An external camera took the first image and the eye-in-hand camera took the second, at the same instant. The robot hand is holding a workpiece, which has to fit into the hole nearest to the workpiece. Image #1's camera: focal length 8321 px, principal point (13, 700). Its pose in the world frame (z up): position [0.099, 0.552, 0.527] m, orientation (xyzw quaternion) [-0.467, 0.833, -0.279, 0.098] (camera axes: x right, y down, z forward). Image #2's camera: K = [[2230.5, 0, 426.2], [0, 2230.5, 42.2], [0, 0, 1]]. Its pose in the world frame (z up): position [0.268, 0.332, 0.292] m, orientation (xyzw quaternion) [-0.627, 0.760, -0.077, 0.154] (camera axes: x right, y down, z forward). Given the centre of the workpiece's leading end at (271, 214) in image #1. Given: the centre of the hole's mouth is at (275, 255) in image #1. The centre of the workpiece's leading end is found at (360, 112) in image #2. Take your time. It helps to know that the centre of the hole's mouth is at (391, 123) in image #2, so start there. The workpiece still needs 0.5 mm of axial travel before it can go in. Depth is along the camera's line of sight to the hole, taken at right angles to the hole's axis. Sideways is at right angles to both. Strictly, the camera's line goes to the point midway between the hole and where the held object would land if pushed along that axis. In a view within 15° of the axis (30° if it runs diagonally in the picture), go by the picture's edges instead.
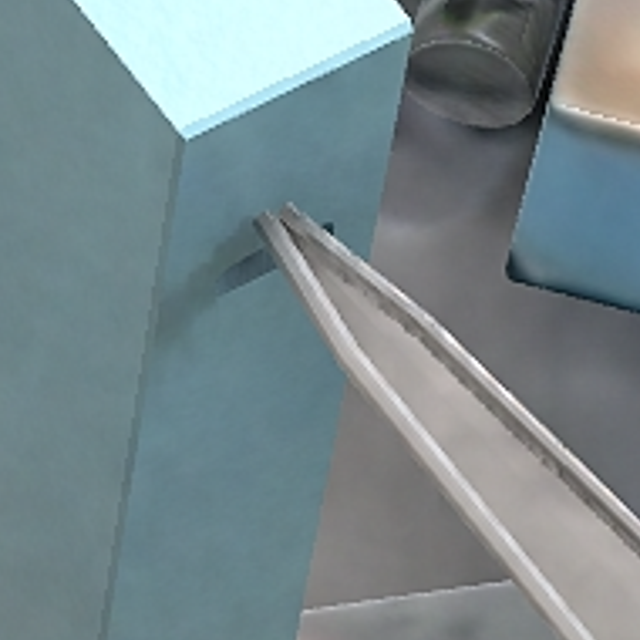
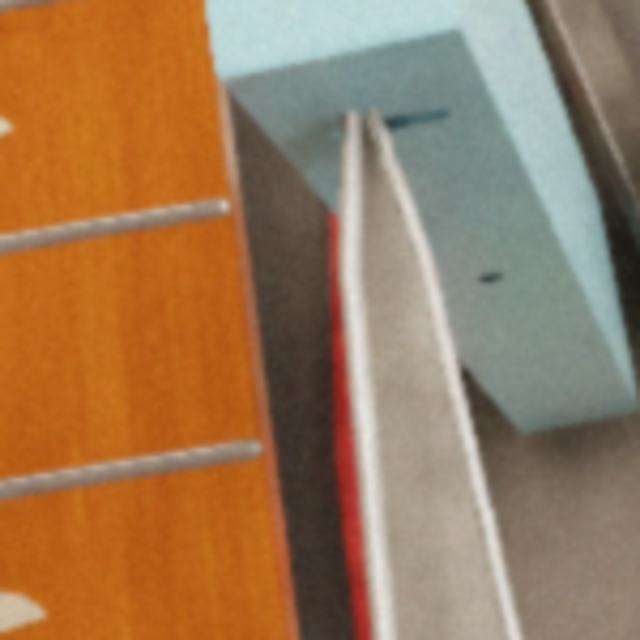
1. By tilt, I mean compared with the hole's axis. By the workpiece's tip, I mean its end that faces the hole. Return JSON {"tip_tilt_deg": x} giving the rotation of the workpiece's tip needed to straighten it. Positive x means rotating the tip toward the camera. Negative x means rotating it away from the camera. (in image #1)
{"tip_tilt_deg": 5}
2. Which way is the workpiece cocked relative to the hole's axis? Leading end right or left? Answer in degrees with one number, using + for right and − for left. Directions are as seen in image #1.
-3
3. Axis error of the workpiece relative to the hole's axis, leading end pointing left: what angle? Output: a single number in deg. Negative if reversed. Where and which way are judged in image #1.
+3
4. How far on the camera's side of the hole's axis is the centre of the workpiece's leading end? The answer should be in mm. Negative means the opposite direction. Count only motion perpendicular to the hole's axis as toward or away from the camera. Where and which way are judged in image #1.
+5.3
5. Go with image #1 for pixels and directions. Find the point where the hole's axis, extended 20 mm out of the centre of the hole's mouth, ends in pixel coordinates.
(471, 500)
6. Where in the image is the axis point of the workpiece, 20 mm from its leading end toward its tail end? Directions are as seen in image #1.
(475, 437)
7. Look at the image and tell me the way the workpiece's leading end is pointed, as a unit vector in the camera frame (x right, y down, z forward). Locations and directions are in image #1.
[-0.56, -0.66, 0.51]
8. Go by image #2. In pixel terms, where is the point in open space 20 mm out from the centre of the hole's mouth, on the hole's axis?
(439, 404)
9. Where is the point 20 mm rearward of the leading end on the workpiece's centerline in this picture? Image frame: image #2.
(405, 395)
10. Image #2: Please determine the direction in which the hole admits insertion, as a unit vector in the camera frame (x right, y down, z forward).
[-0.17, -0.93, 0.33]
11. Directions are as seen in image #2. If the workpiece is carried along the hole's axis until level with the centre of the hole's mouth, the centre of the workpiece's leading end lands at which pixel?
(358, 106)
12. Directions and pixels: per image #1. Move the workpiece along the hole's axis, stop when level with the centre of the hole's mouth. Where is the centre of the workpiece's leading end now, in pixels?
(266, 209)
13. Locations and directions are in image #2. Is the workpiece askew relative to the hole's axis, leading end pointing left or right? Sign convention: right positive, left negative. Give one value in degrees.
0
